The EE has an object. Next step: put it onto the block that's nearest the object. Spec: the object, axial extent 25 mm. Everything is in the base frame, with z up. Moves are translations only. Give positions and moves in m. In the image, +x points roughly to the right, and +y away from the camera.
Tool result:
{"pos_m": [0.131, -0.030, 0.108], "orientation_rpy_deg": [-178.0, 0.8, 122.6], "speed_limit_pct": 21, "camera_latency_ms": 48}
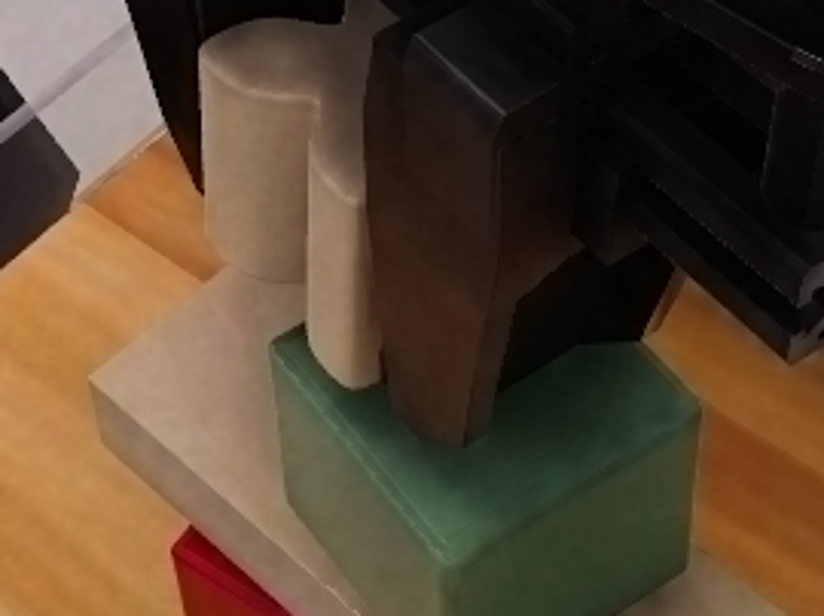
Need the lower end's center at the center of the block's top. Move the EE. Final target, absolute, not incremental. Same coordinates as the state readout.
[0.139, -0.041, 0.105]
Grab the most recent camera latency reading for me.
48 ms
